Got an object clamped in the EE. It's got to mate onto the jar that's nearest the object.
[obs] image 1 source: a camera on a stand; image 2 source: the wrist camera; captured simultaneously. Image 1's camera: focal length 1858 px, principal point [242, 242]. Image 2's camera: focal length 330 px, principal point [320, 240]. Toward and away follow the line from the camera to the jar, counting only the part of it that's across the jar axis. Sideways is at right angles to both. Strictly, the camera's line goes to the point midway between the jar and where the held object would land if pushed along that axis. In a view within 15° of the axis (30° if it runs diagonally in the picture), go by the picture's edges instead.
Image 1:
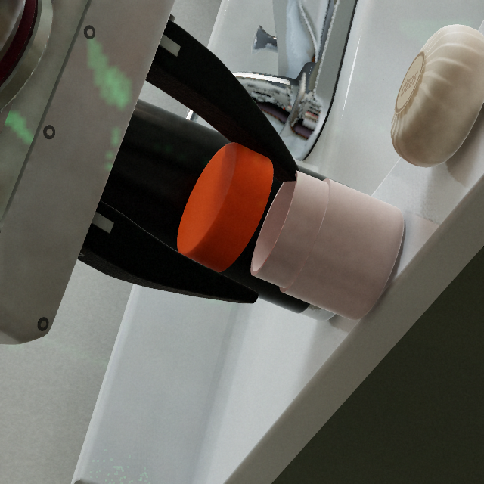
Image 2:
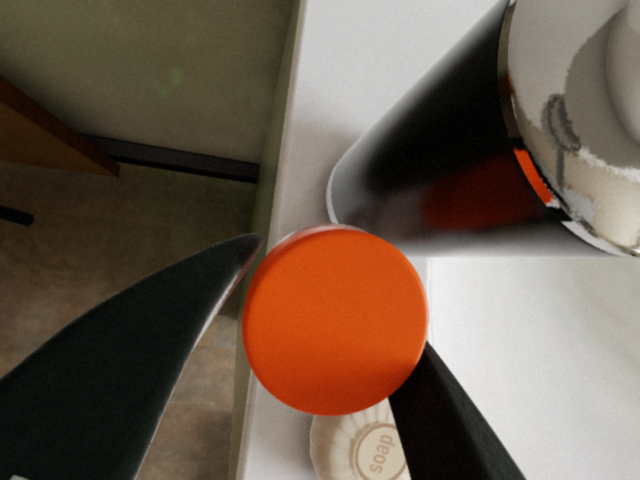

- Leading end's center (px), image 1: [241, 215]
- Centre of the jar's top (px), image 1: [273, 222]
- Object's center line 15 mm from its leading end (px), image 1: [211, 201]
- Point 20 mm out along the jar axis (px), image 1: [232, 205]
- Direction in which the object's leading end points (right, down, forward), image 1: [0.86, 0.40, 0.30]
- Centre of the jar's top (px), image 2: [338, 288]
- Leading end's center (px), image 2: [329, 308]
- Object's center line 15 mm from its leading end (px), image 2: [338, 323]
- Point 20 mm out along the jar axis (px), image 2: [355, 294]
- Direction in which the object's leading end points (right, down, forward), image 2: [-0.16, -0.09, 0.98]
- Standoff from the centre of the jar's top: 16.1 mm
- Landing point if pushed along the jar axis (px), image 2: [318, 301]
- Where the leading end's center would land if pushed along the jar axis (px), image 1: [275, 229]
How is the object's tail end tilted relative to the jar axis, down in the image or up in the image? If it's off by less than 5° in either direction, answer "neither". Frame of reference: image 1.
neither
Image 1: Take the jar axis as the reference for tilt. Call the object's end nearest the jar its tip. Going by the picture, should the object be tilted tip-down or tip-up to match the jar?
tip-up
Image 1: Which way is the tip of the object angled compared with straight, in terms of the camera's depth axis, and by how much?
Away from the camera, 8°
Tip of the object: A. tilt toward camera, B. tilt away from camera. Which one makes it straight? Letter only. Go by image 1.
A
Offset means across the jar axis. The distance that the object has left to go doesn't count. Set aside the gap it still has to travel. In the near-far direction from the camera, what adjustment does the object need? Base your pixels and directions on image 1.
Move it farther from the camera.
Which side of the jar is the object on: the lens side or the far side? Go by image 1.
the lens side
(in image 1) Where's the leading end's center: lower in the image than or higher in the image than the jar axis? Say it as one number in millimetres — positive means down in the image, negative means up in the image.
+2.4
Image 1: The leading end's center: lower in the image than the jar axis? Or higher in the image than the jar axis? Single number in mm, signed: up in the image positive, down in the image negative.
-2.4
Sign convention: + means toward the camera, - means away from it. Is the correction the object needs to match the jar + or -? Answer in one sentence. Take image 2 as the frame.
The correction is -.
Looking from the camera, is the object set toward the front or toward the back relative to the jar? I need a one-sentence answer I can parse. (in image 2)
It is set toward the front.
